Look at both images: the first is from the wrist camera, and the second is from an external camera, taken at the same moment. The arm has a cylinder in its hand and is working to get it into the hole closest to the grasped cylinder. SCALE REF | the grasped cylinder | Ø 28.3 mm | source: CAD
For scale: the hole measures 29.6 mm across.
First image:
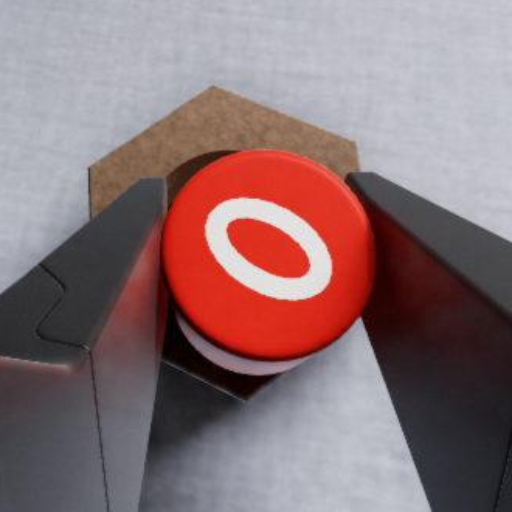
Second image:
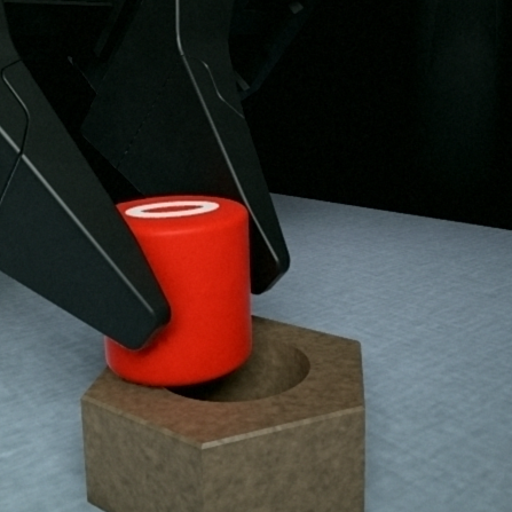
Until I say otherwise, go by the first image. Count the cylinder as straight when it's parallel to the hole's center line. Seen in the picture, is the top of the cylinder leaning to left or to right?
right

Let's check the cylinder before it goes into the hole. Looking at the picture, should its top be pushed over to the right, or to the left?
Left

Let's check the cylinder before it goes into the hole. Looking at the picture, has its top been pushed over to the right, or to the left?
Right

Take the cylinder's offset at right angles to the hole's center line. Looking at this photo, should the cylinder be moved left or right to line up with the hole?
It should be moved left.

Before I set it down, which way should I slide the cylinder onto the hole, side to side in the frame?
Left

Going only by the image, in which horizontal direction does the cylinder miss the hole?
Rightward

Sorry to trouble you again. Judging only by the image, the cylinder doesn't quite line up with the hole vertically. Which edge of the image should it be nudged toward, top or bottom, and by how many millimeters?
Top, 10.3 mm
